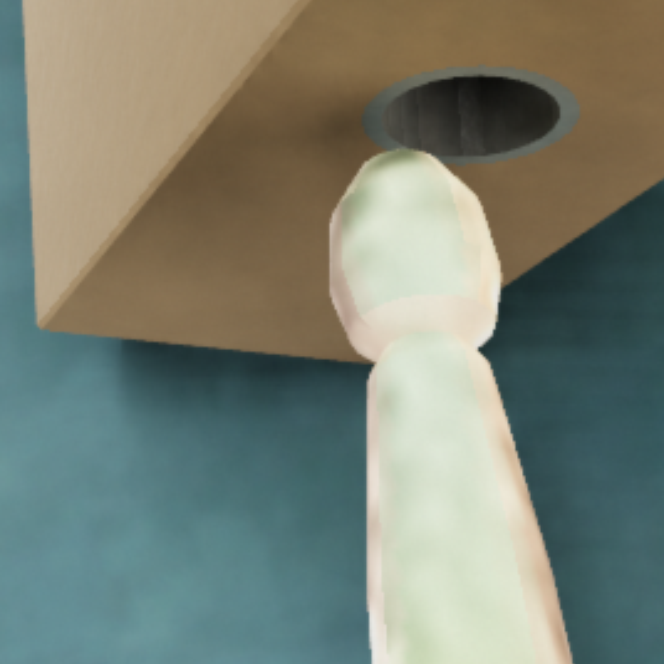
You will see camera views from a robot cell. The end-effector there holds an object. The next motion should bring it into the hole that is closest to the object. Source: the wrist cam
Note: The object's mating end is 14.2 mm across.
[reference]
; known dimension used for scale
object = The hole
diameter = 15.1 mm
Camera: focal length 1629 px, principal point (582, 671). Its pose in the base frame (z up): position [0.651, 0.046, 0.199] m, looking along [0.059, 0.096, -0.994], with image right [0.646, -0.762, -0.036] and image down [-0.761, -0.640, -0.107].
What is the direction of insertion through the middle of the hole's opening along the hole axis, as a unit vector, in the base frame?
[0.71, 0.70, 0.00]
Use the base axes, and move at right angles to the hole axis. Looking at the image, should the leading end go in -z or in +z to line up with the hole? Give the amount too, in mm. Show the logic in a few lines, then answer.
Move right ≈ 6.4 mm, along [0.70, -0.71, -0.09]
Move away from the camera ≈ 3.2 mm, along [-0.07, 0.07, -1.00]
z: 6.4 × -0.09 + 3.2 × -1.0 = -3.8 mm
So: 3.8 mm -z
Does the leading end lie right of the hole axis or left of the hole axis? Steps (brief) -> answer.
Leading end at (397, 157), hole at (471, 118)
Gap along the axis ≈ 4.5 mm
Pushed straight in, it lands at (393, 104)
Its miss has a component of 76.2 px left
Scale that way ≈ 11.95 px/mm
Offset = 76.2 / 11.95 = 6.4 mm
So: left
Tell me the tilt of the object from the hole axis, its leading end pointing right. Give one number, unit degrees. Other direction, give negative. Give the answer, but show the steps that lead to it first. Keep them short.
Leading end at (397, 157)
30 mm back along its center line: (446, 491)
If it were straight, that would be at (421, 513)
The difference has a component of 27.5 px right
At about 12.71 px/mm, that's 27.5 / 12.71 = 2.2 mm
Its tail end leans asin(2.2 / 30) = 4° that way, so its leading end points left
So: -4
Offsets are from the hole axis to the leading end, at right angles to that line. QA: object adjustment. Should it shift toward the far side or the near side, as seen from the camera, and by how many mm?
Far side, 3.2 mm
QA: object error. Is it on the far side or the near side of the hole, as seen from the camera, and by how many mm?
Near side, 3.2 mm
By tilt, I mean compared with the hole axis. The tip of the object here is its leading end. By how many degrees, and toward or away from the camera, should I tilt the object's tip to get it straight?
10 degrees, toward the camera.
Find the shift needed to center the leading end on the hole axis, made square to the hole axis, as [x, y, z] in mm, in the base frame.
[4.3, -4.3, -3.8]
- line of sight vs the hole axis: 65°
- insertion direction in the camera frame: [-0.08, -0.99, 0.11]
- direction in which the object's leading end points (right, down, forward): [-0.16, -0.95, 0.27]
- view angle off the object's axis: 56°
